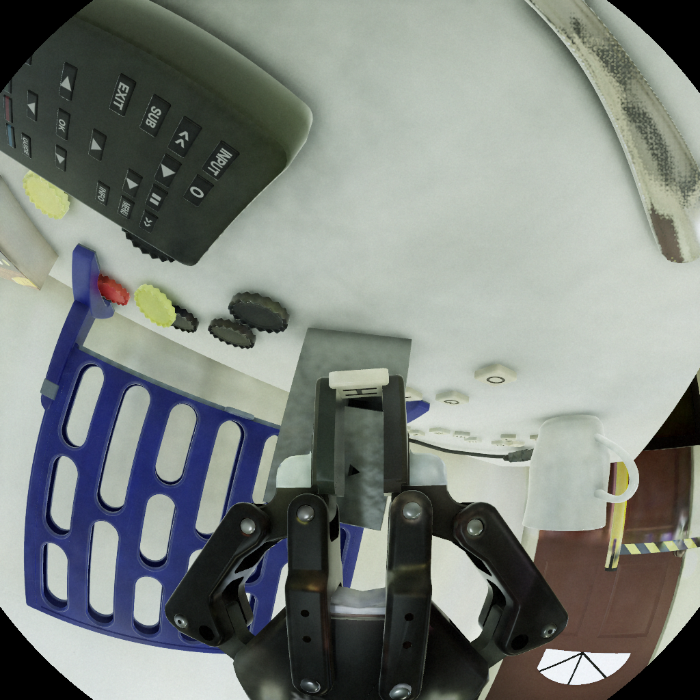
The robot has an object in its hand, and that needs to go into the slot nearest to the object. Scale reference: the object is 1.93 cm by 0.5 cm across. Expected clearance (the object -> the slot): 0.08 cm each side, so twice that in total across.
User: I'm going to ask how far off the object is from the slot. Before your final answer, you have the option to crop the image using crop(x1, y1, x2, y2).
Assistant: crop(320, 340, 430, 450)
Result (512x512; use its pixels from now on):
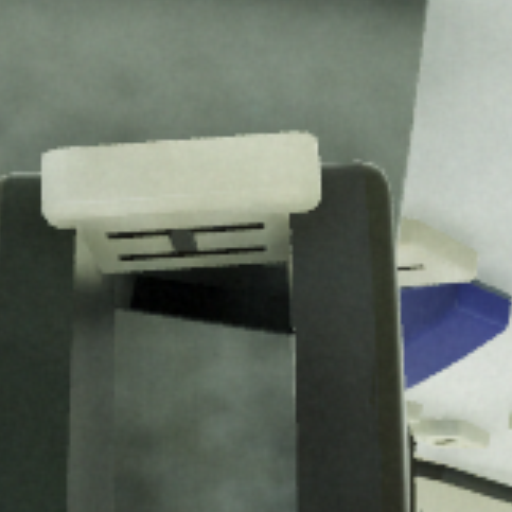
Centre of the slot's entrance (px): (214, 289)
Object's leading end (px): (195, 240)
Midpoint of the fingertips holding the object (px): (191, 220)
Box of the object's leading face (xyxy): [76, 202, 316, 277]
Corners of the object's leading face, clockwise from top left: (76, 218), (311, 202), (316, 262), (78, 277)
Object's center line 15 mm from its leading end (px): (182, 190)
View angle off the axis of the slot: 16°
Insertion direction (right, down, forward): [0.14, 0.42, 0.90]
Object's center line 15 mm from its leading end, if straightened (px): (173, 178)
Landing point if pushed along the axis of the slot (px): (223, 319)
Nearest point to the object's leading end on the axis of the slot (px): (185, 205)

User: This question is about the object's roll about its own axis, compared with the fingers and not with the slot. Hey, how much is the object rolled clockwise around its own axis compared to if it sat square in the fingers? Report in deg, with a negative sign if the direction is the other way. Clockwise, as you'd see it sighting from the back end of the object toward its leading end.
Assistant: -2

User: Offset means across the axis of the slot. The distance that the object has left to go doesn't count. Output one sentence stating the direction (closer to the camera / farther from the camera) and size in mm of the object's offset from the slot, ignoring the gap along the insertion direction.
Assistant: The object is 3.2 mm closer to the camera.

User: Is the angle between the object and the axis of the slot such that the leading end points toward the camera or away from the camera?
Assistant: Away

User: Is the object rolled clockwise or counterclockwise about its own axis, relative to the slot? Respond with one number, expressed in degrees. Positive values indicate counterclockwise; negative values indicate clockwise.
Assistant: +13
